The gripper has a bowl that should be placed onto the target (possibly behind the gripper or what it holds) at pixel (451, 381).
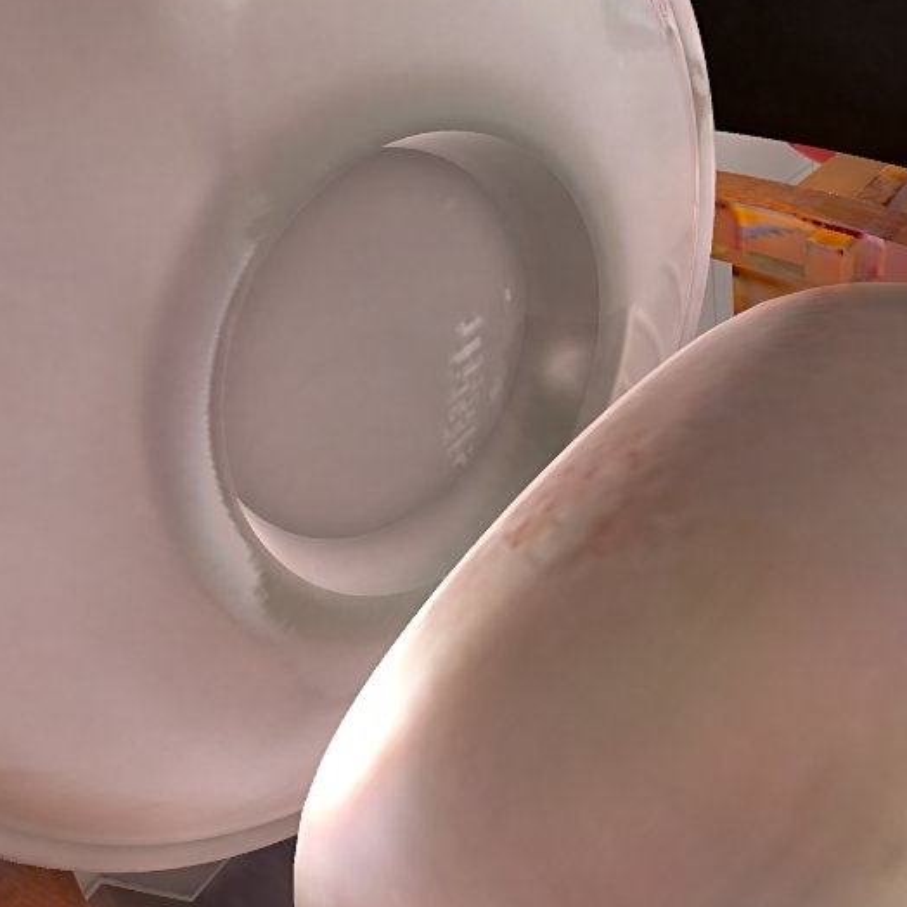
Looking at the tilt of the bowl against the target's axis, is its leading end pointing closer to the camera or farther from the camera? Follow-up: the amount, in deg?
19° closer
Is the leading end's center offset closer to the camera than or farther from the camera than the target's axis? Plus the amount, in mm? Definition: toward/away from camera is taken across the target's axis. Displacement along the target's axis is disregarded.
23 mm farther
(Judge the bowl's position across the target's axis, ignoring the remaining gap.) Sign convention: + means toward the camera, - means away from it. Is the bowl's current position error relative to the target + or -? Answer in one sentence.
The error is -.
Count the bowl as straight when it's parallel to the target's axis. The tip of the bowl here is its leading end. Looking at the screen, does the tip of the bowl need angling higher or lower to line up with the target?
Lower
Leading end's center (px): (559, 581)
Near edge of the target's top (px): (222, 232)
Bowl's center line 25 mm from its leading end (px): (639, 653)
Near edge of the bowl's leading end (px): (397, 624)
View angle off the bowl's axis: 82°
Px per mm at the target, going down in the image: 4.2
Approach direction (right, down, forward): [-0.78, -0.41, 0.47]
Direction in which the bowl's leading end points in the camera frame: [-0.74, -0.65, 0.14]
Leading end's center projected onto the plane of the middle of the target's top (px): (450, 516)
